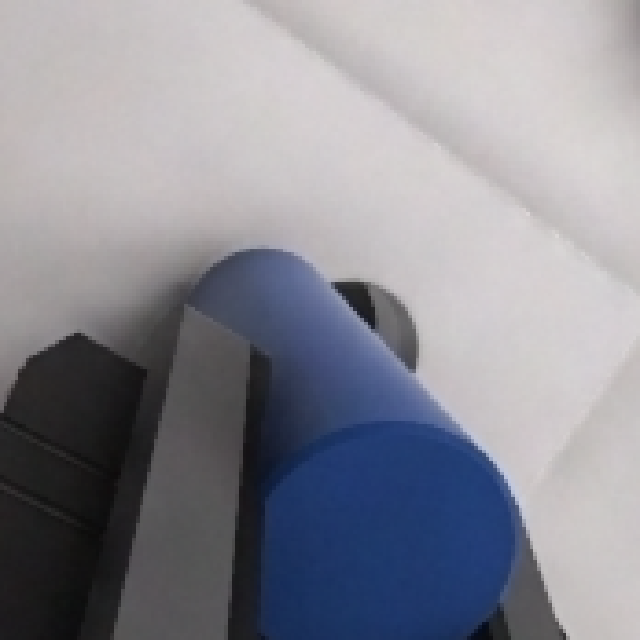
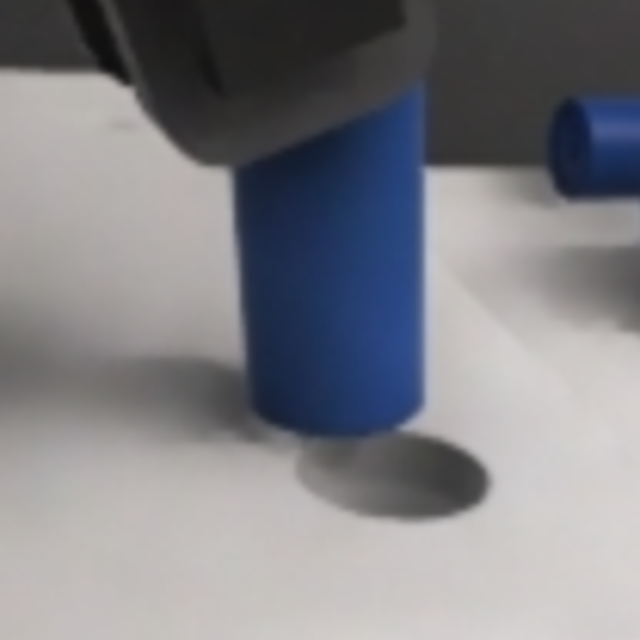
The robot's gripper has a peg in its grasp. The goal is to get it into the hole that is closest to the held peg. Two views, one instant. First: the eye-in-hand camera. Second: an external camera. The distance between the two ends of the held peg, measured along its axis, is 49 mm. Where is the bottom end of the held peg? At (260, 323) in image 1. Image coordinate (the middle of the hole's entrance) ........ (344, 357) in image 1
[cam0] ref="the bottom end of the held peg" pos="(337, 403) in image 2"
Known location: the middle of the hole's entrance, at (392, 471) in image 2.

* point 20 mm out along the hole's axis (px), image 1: (412, 414)
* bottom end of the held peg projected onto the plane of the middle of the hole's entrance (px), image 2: (336, 418)
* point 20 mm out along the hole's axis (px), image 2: (412, 247)
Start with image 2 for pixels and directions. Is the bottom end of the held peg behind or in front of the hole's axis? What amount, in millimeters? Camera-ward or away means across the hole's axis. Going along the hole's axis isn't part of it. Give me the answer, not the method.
9.6 mm behind
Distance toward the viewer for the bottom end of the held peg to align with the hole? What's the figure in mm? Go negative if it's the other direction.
9.6
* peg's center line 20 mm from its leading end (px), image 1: (292, 385)
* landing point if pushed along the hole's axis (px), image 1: (257, 319)
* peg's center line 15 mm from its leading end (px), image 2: (330, 239)
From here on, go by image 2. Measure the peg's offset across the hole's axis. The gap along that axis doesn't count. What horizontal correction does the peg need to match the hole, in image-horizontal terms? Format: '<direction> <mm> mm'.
right 5.4 mm
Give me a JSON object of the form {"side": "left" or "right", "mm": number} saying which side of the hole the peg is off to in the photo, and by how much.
{"side": "left", "mm": 5.4}
